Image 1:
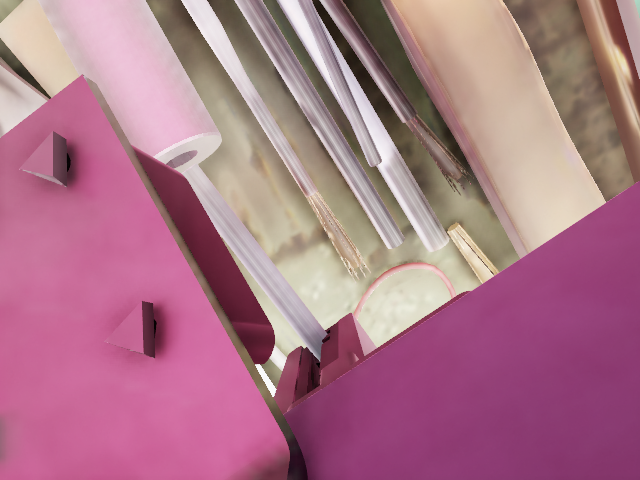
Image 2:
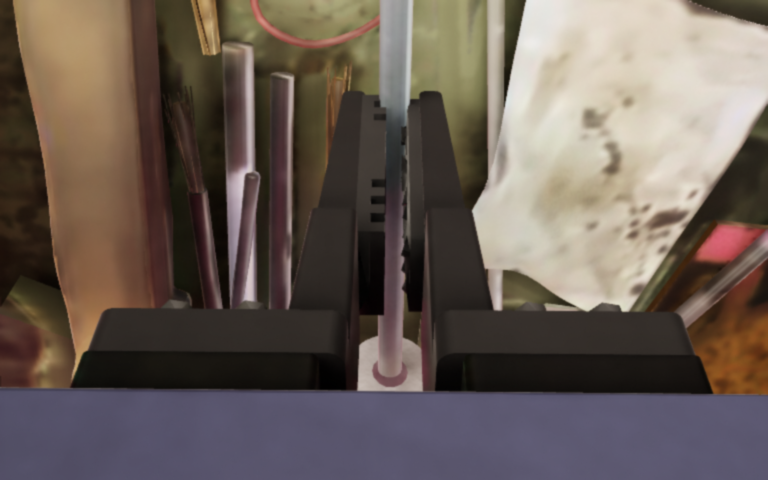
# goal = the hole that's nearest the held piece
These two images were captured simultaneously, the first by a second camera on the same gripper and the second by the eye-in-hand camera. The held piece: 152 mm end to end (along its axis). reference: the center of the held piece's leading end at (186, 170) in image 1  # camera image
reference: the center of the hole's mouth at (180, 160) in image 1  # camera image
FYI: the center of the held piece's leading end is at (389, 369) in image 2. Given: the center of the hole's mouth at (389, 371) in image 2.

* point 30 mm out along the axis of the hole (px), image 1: (257, 297)
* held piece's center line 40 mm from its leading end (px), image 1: (309, 327)
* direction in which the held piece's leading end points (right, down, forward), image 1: [-0.58, -0.78, -0.26]
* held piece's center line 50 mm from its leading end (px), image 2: (391, 148)
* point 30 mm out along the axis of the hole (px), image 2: (404, 288)
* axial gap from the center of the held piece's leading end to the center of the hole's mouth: 0.003 m
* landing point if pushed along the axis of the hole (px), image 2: (388, 375)
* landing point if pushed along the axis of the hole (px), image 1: (179, 159)
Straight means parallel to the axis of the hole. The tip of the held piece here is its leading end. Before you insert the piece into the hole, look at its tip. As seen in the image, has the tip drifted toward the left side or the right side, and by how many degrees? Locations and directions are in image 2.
The right side, 7.1 degrees
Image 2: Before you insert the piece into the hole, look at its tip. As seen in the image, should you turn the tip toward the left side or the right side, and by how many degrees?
The left side, 7.1 degrees
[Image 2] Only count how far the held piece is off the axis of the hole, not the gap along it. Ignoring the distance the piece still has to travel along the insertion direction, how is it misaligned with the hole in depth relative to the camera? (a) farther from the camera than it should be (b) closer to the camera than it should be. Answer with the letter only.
b
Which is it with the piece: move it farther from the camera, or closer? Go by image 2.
Move it farther from the camera, 1 mm.
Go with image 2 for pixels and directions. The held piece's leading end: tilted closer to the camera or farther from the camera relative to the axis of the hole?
closer
